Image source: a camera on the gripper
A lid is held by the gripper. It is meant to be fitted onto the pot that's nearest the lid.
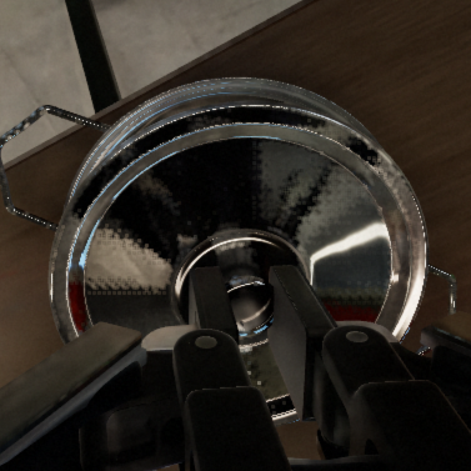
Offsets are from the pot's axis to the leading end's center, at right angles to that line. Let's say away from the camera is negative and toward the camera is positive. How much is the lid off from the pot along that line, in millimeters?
-1 mm

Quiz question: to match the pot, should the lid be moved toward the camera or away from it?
Toward it

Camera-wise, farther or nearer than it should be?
Farther

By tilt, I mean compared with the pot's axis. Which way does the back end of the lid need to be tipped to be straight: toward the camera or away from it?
The back end needs to be tipped toward the camera.

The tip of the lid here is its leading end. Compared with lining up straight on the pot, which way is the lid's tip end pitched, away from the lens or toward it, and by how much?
Toward the lens, 5°

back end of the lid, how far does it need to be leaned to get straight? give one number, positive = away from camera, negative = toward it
-5°

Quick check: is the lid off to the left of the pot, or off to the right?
It's off to the right.

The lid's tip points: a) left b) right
a
